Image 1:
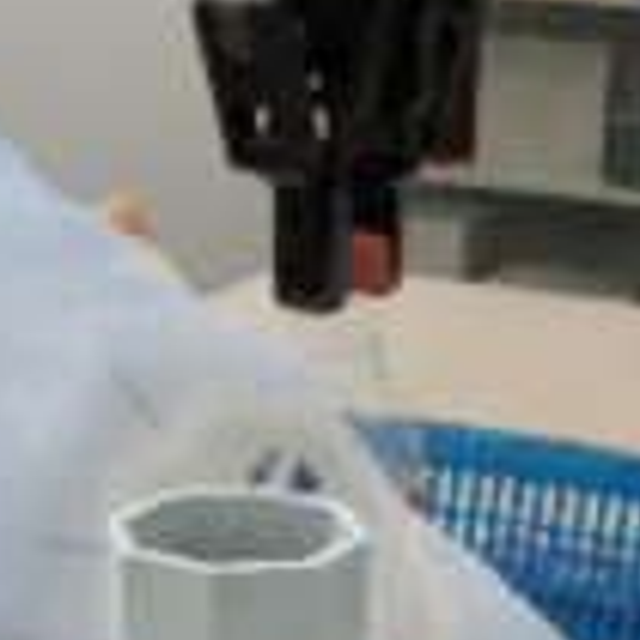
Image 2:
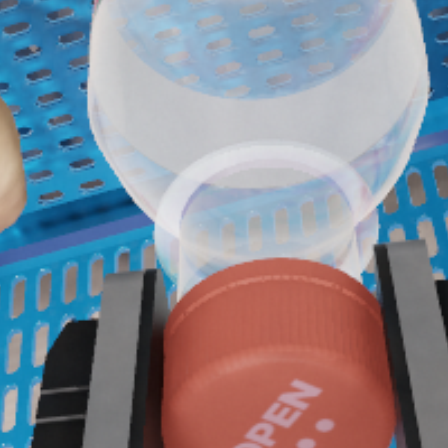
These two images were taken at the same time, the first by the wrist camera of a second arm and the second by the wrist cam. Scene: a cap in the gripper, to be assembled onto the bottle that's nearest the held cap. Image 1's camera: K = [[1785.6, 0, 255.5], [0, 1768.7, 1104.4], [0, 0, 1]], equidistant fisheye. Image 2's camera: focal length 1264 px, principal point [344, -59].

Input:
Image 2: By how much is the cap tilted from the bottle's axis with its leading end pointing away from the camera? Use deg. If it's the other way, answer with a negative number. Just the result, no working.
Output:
-1
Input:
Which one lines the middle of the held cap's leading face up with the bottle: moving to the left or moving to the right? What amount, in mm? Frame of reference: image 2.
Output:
0 mm
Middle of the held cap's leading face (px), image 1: [341, 284]
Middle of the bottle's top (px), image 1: [338, 343]
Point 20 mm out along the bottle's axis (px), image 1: [340, 282]
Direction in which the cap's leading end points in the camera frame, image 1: [-0.02, 0.78, 0.62]
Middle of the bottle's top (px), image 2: [267, 235]
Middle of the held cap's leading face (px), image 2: [275, 340]
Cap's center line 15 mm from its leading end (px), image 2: [280, 437]
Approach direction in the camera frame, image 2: [-0.09, -0.48, 0.87]
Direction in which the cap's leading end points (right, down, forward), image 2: [-0.08, -0.49, 0.87]
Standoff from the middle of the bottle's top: 19 mm
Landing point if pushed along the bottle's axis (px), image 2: [270, 236]
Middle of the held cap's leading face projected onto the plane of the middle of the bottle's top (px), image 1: [339, 343]
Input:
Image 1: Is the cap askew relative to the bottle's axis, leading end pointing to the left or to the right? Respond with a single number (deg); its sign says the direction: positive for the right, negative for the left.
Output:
0
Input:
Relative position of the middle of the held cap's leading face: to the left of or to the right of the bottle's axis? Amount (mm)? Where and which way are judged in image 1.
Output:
0 mm
